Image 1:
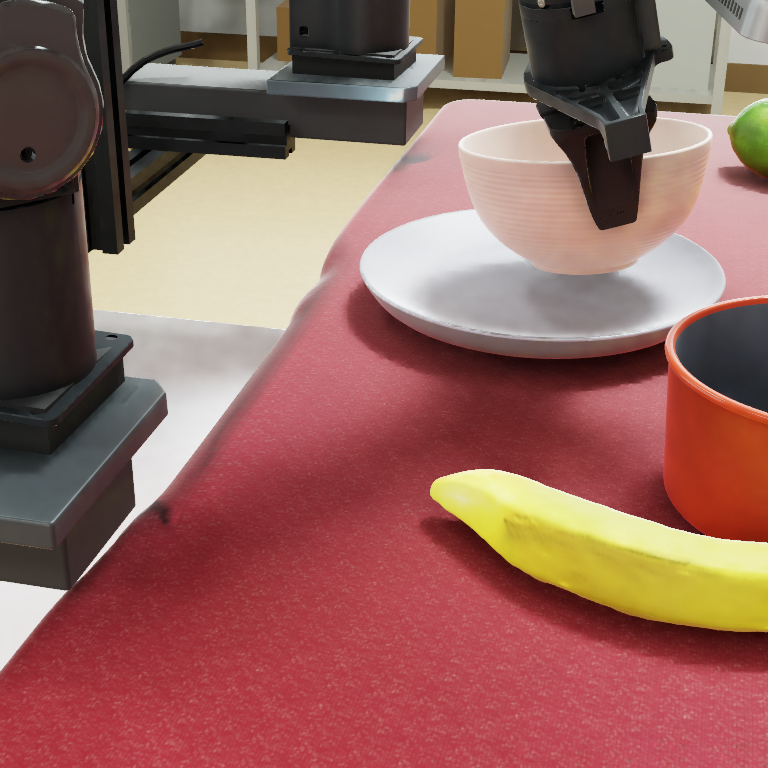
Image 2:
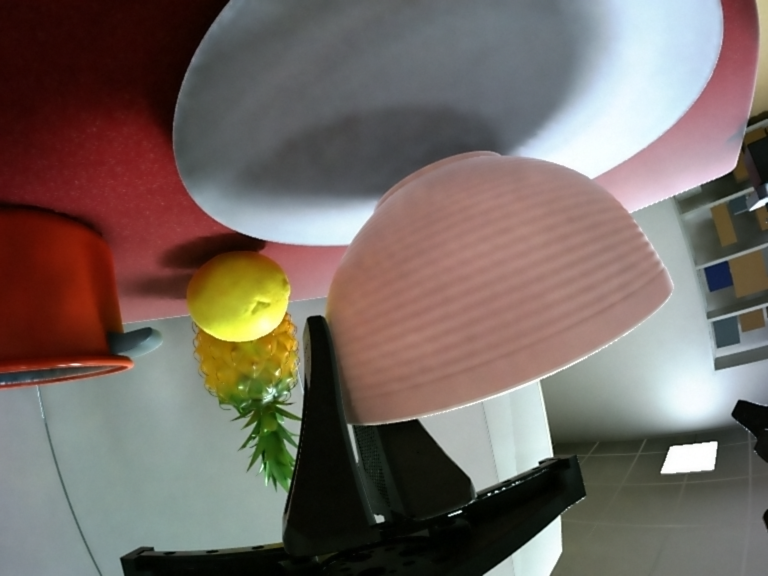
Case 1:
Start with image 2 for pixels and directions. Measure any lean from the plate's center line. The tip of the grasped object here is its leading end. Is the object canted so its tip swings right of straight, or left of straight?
Left
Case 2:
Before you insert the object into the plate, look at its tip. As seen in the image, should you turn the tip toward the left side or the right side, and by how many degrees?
The right side, 8 degrees
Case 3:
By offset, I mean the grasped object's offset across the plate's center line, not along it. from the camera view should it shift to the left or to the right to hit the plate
to the right
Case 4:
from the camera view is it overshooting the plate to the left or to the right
to the left
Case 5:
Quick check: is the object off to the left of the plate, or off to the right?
It's off to the left.
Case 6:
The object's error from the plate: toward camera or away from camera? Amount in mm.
Away from camera, 17 mm.
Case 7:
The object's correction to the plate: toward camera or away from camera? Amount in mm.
Toward camera, 17 mm.
